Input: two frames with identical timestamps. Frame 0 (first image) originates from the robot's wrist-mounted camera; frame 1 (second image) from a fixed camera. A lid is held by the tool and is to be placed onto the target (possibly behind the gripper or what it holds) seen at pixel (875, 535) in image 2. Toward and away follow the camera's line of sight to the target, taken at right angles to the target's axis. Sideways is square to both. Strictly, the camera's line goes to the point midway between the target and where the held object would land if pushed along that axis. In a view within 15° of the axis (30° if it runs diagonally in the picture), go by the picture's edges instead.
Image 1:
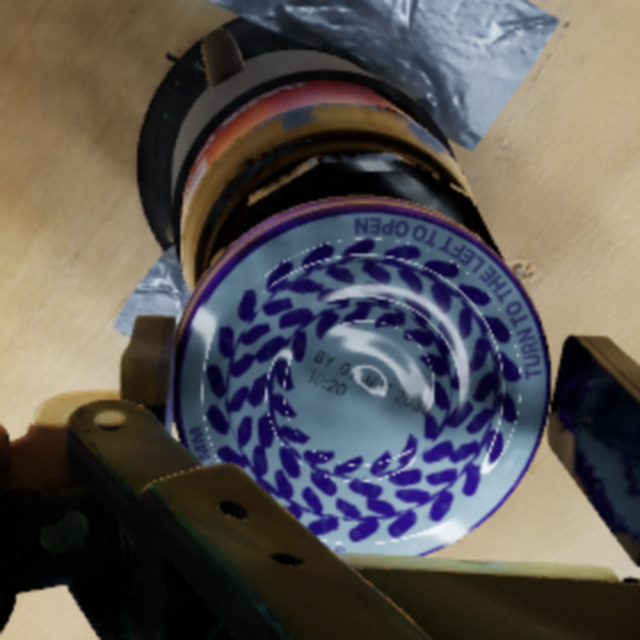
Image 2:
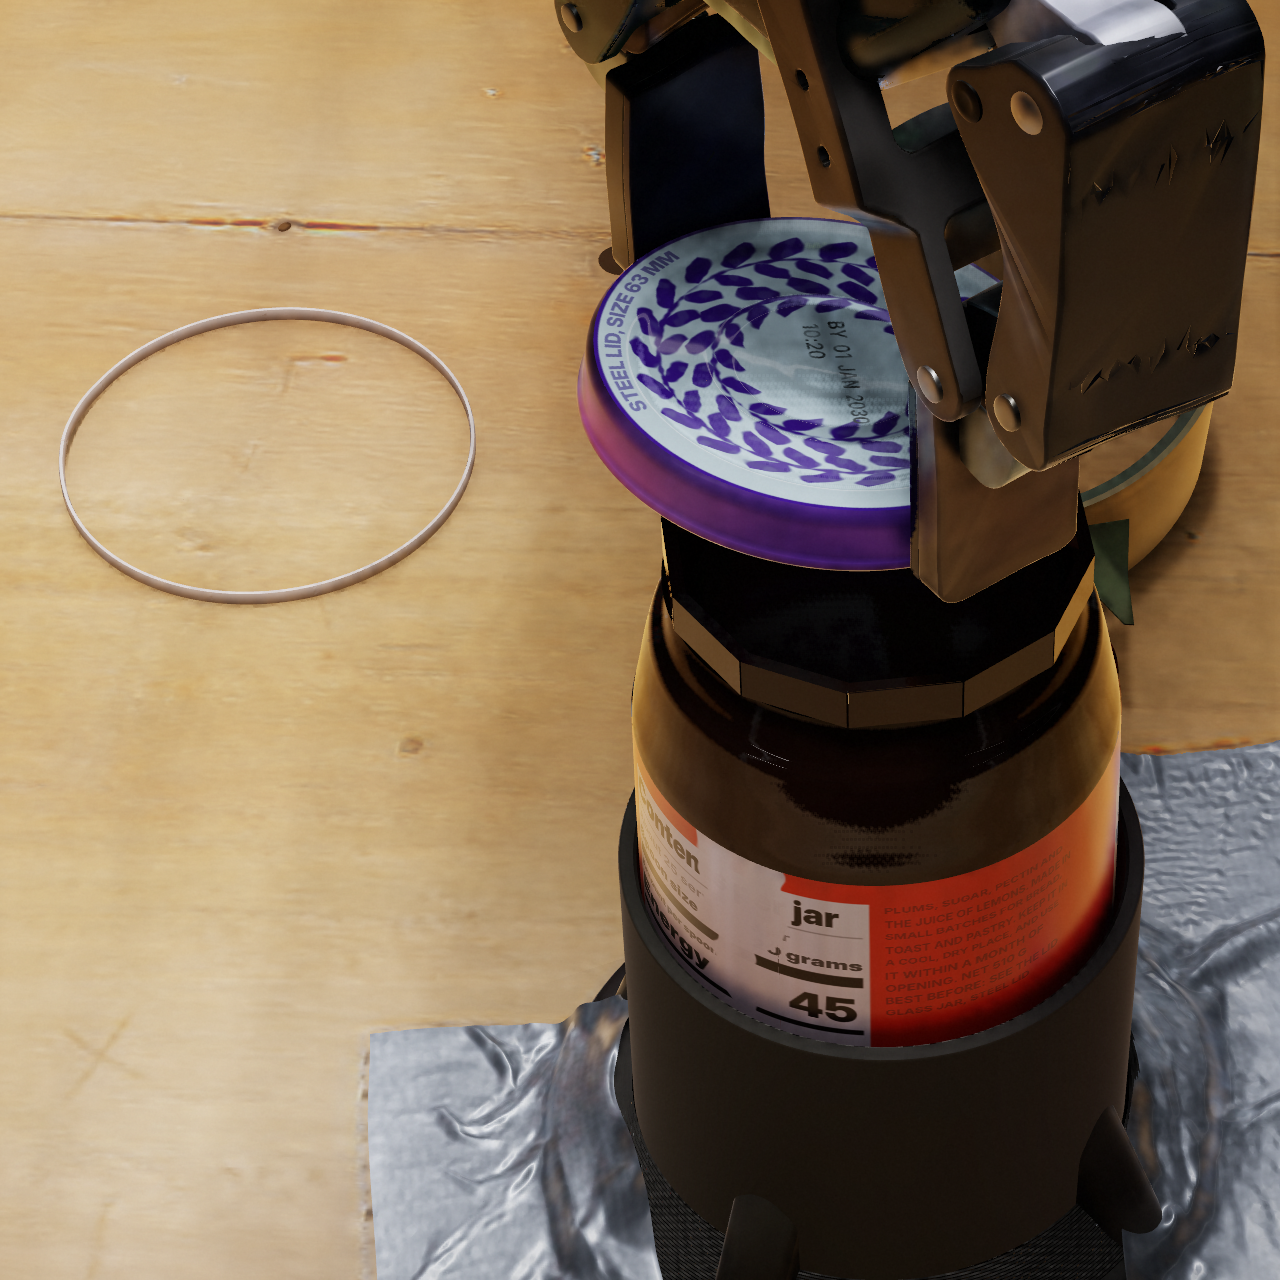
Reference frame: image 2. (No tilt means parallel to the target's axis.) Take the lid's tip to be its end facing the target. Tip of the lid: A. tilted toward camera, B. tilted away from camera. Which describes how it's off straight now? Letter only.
A
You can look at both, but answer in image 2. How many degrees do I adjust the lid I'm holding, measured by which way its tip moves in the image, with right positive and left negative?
8°
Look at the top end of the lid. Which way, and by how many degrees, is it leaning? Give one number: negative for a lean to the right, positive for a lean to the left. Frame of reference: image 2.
-8°
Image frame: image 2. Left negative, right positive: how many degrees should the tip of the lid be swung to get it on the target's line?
8°
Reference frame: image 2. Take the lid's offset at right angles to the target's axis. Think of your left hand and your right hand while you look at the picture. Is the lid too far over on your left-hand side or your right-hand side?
It's too far over on the left-hand side.
